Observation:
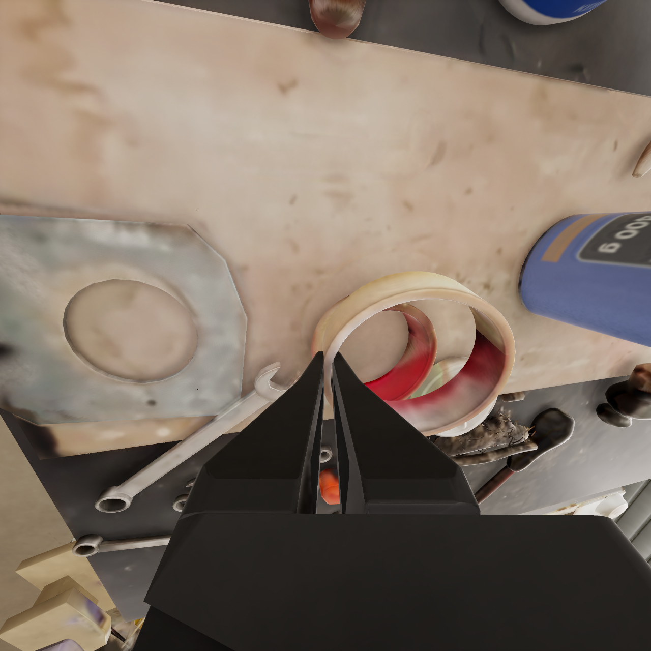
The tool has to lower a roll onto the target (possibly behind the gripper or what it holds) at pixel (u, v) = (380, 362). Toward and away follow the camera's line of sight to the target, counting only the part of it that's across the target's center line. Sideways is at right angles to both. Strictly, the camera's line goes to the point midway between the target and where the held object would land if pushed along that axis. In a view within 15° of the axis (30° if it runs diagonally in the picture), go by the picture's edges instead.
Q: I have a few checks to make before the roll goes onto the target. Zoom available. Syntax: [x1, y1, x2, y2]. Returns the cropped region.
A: [250, 140, 560, 450]
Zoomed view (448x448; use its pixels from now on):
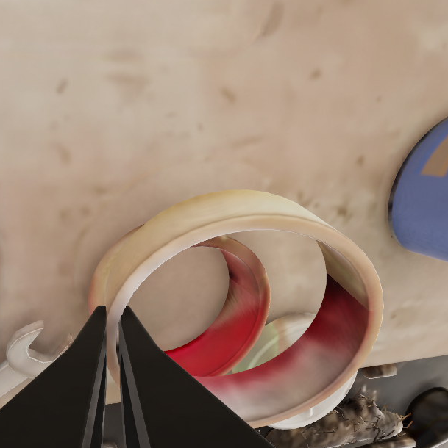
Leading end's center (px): x=218, y=301
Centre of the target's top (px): x=188, y=321
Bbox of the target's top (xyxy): [99, 233, 271, 394]
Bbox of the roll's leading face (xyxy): [104, 189, 339, 383]
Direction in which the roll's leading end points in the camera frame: [0.01, -0.48, 0.88]
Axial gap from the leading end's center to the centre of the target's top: 16.2 mm
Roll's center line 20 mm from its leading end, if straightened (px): x=250, y=331
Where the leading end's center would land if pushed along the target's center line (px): x=198, y=283
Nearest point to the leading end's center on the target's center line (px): x=206, y=343
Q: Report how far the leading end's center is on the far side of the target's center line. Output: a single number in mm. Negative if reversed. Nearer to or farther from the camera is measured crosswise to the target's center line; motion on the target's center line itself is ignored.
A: -11.6
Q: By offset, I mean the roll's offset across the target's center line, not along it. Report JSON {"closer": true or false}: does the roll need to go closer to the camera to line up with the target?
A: {"closer": false}
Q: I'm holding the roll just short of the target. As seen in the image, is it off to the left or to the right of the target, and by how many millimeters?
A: To the right, 14.0 mm
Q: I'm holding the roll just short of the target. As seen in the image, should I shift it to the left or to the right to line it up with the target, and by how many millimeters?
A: To the left, 14.0 mm
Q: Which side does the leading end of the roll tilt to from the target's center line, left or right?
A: Right
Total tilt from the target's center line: 14.4 degrees
